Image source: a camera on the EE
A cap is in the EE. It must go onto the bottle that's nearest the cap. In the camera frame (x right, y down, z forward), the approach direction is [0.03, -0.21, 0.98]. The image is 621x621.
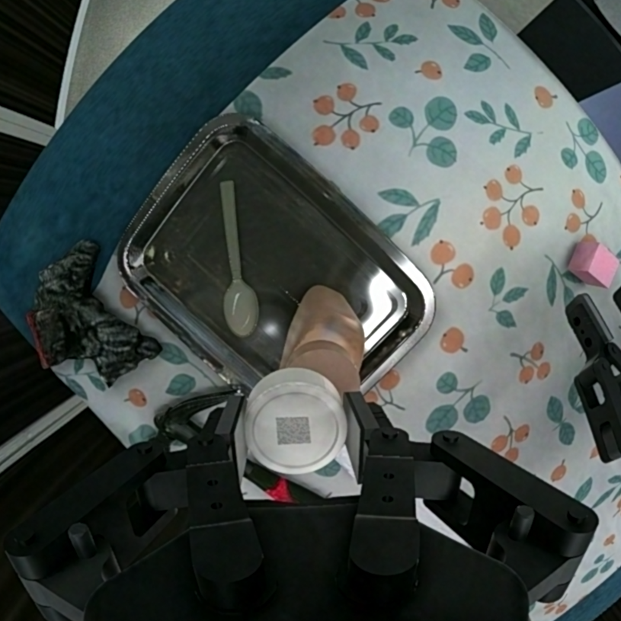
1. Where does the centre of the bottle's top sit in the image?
(321, 387)
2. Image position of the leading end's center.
(294, 413)
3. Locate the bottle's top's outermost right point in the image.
(361, 386)
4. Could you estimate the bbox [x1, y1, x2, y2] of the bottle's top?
[283, 349, 360, 421]
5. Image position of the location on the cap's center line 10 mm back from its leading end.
(294, 423)
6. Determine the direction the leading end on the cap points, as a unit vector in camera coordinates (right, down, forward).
[-0.03, -0.21, 0.98]
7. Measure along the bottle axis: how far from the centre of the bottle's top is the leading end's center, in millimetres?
19 mm
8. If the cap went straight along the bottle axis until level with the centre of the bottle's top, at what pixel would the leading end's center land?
(295, 396)
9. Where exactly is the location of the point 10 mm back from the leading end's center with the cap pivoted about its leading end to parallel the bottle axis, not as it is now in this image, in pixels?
(293, 423)
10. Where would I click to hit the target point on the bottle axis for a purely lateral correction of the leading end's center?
(323, 402)
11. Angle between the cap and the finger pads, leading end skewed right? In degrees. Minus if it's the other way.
0
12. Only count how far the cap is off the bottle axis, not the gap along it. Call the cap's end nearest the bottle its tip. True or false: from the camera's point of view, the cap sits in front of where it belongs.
False
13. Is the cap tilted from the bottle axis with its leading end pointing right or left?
Left
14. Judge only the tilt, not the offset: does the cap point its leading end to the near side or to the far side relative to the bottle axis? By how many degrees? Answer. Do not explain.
0 deg
